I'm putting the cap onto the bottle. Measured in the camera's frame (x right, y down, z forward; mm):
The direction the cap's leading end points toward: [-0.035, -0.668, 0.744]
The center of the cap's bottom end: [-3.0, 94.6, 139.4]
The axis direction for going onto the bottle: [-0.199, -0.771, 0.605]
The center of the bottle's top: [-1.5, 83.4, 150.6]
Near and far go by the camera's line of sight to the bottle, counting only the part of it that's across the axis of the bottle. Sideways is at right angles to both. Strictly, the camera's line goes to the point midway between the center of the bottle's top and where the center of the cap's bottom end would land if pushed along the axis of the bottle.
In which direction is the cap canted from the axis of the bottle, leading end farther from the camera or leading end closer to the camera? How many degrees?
10° farther
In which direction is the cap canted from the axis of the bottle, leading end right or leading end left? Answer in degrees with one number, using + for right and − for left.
9
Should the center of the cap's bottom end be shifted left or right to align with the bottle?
Right
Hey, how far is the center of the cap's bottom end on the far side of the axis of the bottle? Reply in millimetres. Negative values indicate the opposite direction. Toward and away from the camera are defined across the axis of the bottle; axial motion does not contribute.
-1.9
